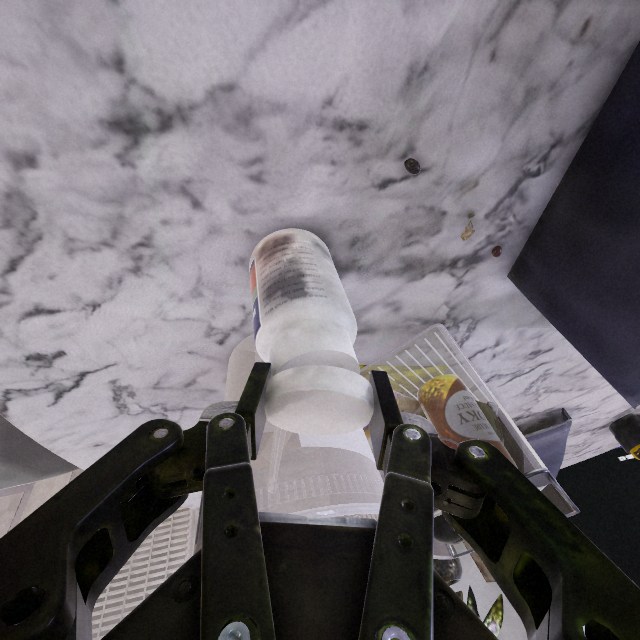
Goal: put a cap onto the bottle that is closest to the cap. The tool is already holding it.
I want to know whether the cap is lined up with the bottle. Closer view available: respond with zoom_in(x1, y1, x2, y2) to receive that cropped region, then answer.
zoom_in(220, 270, 400, 450)
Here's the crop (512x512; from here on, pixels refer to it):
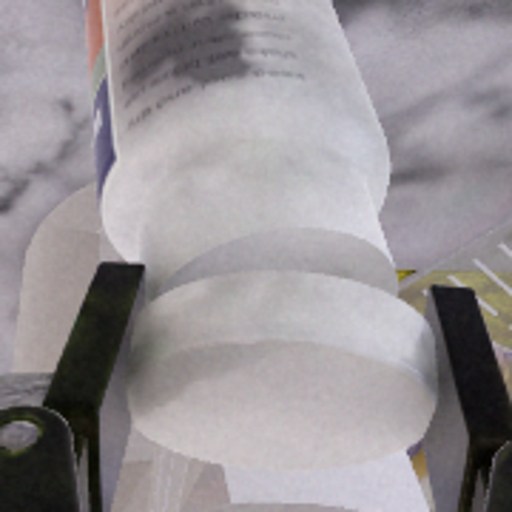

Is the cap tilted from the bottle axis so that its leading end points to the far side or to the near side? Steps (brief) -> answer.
Leading end at [282, 349]
10 mm back along its center line: [279, 411]
If it were straight, that would be at [294, 407]
The difference has a component of 2.8 px to the far side
At about 3.44 px/mm, that's 2.8 / 3.44 = 0.8 mm
Its rear end leans asin(0.8 / 10) = 5° that way, so its leading end points to the near side
Answer: near side

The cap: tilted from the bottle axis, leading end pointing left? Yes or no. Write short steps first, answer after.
Leading end at [282, 349]
10 mm back along its center line: [279, 411]
If it were straight, that would be at [294, 407]
The difference has a component of 15.6 px left
At about 6.84 px/mm, that's 15.6 / 6.84 = 2.3 mm
Its rear end leans asin(2.3 / 10) = 13° that way, so its leading end points right
Answer: no
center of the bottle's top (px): [274, 313]
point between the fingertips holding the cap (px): [283, 319]
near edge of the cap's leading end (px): [261, 268]
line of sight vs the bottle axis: 55°
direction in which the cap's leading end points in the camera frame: [0.03, -0.77, 0.63]
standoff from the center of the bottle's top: 7.2 mm
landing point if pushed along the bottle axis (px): [273, 311]
